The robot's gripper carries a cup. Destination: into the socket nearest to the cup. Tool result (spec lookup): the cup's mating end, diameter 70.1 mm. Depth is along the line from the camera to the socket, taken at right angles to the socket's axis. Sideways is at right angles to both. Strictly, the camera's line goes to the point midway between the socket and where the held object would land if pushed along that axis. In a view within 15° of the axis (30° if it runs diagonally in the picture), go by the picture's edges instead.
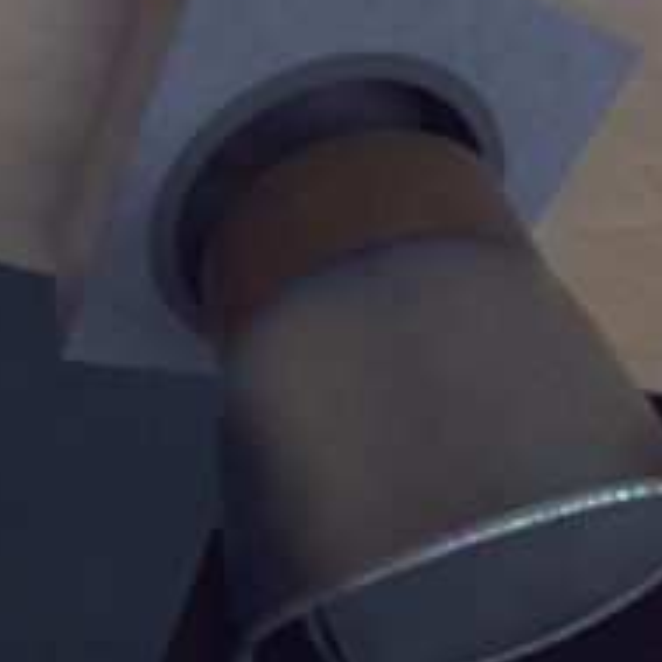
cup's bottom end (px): (360, 259)
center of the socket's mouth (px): (338, 225)
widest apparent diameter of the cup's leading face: 316 px
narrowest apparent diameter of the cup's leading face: 218 px
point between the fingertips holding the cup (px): (254, 533)
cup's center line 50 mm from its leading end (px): (428, 454)
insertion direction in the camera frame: [-0.31, -0.55, 0.78]
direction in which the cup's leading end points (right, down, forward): [-0.19, -0.60, 0.78]
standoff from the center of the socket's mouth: 6.6 mm
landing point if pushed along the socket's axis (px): (350, 241)

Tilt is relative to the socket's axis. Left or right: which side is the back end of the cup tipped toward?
Left

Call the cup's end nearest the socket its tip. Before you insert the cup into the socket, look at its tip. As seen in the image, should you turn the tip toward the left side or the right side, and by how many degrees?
The left side, 7 degrees

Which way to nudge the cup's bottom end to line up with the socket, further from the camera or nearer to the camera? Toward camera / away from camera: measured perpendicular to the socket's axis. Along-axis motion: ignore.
nearer
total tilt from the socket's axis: 7°
